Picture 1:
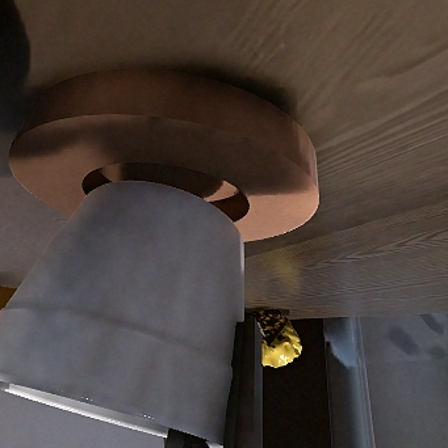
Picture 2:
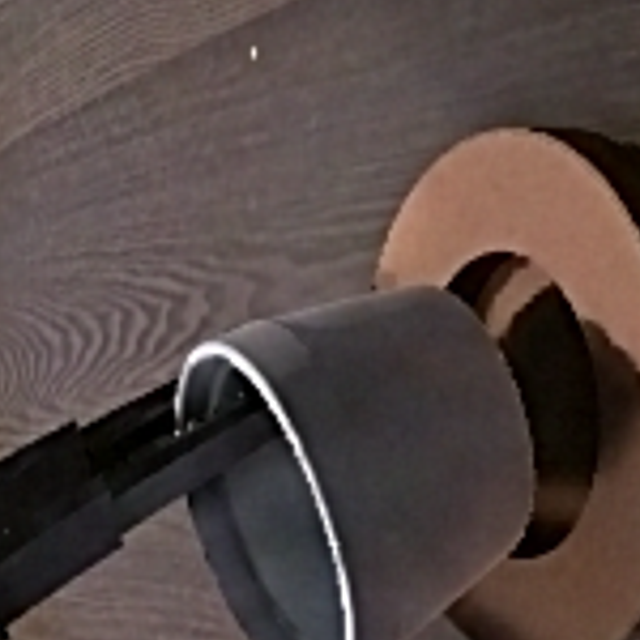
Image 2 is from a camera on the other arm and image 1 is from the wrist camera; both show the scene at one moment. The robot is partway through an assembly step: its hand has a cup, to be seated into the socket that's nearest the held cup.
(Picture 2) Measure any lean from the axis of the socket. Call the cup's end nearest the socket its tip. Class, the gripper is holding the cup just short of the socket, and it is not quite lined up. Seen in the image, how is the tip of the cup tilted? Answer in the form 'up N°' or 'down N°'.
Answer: up 11°
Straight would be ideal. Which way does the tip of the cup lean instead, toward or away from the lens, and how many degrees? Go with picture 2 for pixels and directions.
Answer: Toward the lens, 7°
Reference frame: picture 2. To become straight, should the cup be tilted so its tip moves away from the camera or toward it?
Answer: It should be tilted so its tip moves away from the camera.
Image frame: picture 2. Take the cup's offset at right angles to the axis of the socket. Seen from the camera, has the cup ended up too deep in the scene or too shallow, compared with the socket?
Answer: Too deep
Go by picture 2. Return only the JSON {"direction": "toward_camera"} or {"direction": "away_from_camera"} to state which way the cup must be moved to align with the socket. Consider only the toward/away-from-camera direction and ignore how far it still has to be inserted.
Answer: {"direction": "toward_camera"}
